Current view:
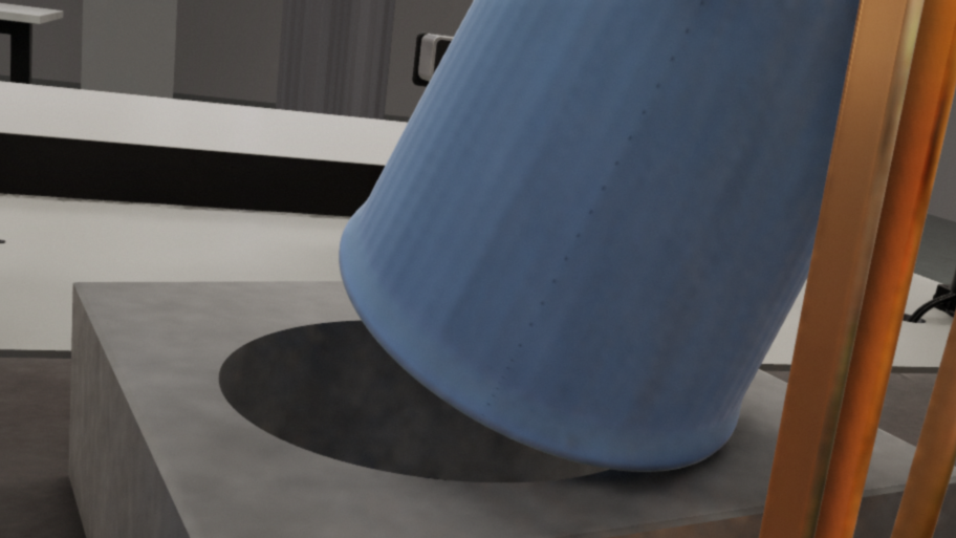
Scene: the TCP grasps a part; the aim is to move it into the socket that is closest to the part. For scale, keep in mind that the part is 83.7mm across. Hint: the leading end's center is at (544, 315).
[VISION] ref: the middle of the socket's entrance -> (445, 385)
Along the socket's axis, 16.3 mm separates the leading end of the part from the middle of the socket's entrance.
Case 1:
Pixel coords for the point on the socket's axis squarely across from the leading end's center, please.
(454, 306)
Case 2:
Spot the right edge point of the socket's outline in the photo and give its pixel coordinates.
(661, 414)
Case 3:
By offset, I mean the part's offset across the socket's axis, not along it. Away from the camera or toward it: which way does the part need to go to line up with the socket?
toward
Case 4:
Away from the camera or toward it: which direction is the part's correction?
Toward the camera.
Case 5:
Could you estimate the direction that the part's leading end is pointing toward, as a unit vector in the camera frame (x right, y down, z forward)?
[-0.39, 0.78, 0.49]
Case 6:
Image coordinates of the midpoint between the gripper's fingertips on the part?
(782, 0)
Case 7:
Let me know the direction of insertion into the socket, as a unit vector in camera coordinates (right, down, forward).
[-0.13, 0.96, 0.25]
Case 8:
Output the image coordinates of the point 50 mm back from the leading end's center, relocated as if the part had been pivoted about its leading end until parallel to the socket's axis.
(583, 52)
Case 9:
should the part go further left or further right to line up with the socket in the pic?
further left
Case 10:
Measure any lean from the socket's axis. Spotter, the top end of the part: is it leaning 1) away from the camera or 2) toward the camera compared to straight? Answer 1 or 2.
2
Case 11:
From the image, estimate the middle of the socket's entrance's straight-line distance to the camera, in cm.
20.0 cm
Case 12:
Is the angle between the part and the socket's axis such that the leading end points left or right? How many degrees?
Left, 16°
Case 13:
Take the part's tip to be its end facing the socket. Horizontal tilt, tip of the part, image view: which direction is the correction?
Right
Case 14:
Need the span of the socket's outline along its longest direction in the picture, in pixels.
446 px
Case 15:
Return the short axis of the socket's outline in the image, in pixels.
155 px
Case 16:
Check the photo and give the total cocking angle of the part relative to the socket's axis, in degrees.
23°
